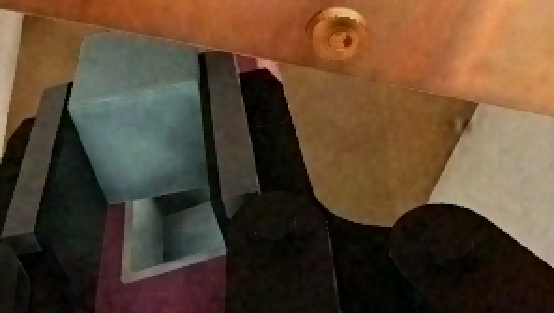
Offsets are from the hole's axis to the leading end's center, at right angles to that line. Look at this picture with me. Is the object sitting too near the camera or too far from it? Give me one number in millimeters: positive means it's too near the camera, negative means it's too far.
-6.8 mm

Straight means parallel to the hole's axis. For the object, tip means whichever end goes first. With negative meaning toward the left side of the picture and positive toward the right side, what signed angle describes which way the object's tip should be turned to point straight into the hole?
+9°

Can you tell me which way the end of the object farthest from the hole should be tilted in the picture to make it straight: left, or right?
Left

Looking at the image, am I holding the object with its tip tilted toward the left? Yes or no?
Yes
